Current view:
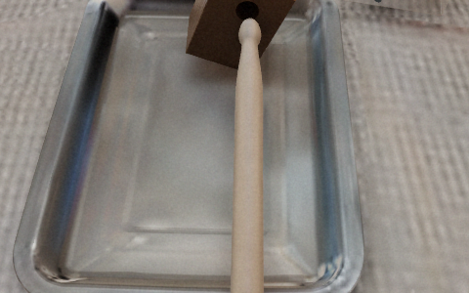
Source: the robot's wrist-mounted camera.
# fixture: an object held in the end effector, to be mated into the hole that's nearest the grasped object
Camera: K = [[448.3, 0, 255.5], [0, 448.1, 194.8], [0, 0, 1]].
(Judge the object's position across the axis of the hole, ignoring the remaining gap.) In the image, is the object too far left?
No

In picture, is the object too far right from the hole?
Yes

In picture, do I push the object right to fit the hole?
No

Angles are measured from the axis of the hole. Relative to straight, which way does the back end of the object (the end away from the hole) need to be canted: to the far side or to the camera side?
Camera side

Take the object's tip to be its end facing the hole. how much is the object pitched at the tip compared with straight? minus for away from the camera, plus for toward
+5°

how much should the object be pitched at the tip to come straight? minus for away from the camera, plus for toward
-5°
